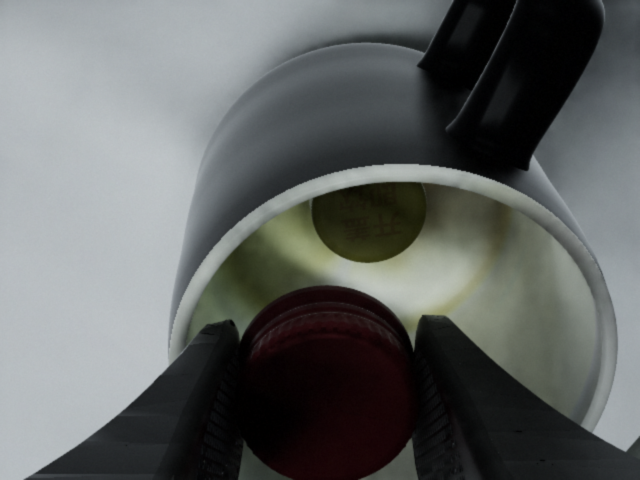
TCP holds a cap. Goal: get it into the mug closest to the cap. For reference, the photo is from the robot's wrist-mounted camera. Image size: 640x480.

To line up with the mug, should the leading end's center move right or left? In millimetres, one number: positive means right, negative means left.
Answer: 11.7
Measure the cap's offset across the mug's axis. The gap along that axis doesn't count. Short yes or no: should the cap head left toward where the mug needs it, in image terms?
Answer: No
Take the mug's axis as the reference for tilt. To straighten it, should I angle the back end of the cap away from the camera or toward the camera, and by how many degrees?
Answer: Away from the camera, 5 degrees
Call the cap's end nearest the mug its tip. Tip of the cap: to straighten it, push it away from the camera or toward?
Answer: Toward
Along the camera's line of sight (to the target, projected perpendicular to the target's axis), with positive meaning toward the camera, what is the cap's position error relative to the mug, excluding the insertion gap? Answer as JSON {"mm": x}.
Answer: {"mm": 7.0}
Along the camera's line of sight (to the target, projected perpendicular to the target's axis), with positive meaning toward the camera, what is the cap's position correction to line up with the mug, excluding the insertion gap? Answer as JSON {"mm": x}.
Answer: {"mm": -7.0}
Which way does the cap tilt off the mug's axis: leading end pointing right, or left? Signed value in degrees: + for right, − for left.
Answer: -1
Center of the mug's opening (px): (393, 380)
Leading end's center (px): (325, 367)
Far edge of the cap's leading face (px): (335, 442)
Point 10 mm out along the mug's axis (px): (400, 416)
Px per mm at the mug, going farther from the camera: 4.6
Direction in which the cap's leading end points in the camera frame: [-0.02, -0.33, 0.94]
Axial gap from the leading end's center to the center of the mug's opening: 3.8 mm
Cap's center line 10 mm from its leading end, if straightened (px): (326, 403)
